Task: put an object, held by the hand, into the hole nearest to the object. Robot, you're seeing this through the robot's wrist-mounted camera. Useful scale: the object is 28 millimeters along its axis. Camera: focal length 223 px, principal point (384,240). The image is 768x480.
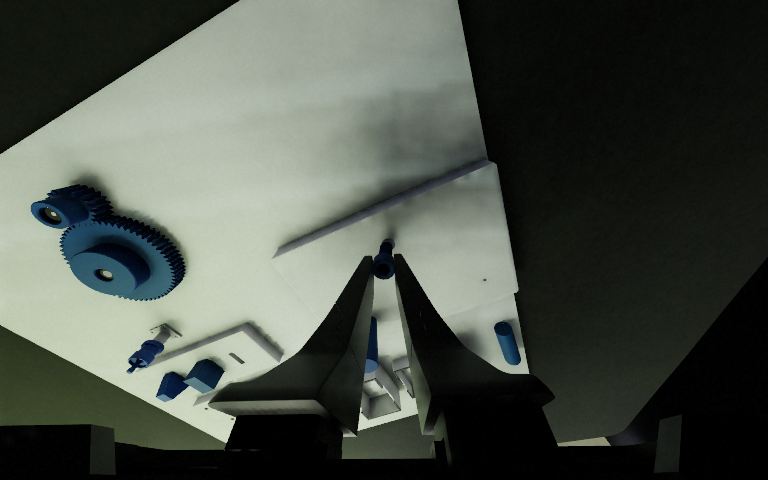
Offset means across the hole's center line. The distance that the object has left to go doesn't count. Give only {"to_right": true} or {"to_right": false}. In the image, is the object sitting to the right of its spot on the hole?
{"to_right": false}
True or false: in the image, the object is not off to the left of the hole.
False
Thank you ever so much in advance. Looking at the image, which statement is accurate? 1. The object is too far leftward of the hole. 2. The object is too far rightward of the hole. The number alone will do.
1
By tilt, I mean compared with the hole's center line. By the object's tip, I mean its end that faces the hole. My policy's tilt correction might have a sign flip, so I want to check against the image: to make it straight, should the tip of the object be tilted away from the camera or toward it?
The tip should be tilted toward the camera.
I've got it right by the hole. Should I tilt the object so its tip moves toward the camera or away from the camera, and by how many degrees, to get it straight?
Tip toward the camera, 7°
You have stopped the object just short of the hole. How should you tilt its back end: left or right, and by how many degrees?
Right, 6°
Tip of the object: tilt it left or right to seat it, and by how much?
Left by 6°
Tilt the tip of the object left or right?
Left
